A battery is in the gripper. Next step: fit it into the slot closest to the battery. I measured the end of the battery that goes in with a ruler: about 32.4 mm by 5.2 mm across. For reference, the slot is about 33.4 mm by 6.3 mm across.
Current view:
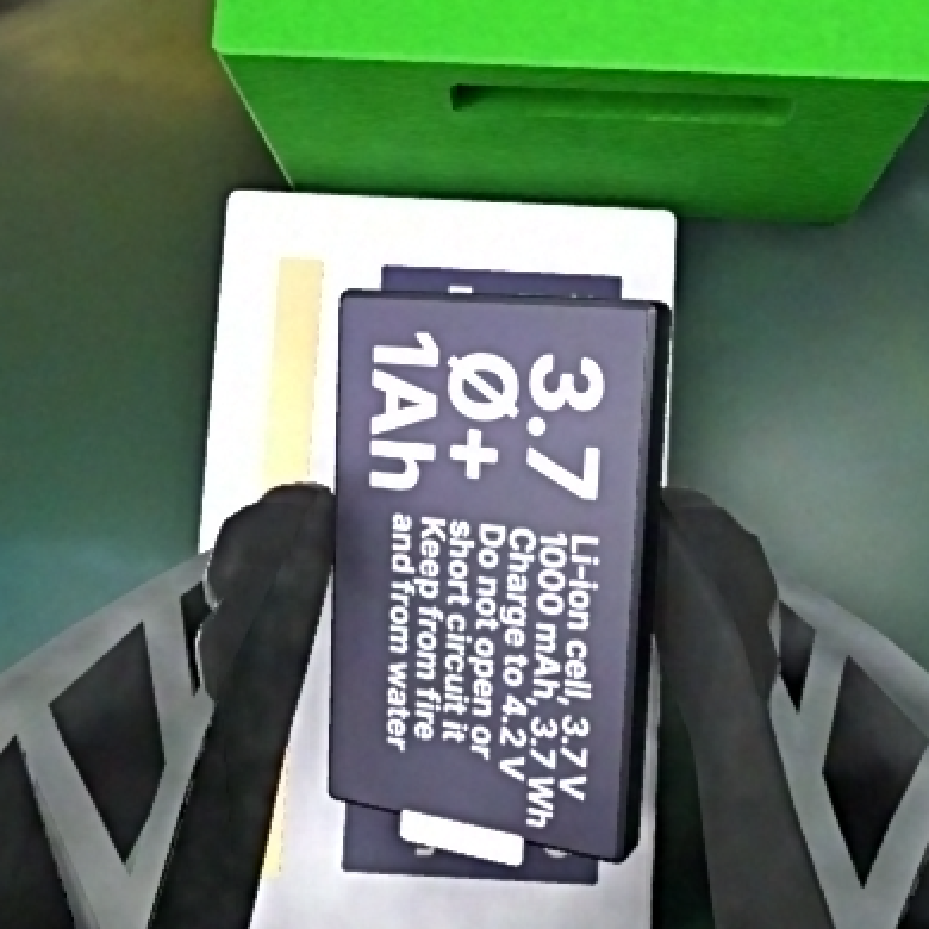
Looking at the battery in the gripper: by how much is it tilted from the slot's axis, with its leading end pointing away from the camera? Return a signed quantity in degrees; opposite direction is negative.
-15
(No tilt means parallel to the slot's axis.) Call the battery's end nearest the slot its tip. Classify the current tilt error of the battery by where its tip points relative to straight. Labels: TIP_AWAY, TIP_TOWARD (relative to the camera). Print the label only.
TIP_TOWARD
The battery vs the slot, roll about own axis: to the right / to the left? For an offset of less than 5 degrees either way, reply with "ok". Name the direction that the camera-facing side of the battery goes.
Left
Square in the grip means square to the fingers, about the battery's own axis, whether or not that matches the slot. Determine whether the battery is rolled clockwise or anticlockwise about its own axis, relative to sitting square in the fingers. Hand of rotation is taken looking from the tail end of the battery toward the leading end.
Anticlockwise
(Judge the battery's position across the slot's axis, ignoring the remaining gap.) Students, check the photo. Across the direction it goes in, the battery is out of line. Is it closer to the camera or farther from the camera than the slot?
Closer
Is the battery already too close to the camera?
Yes
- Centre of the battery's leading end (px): x=498, y=294
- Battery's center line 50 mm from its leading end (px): x=477, y=807
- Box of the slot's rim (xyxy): [448, 84, 800, 125]
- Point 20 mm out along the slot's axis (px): x=612, y=304
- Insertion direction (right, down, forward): [0.05, -0.99, 0.12]
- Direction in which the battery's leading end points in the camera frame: [0.04, -0.99, -0.15]
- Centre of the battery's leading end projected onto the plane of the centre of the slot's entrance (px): x=511, y=83
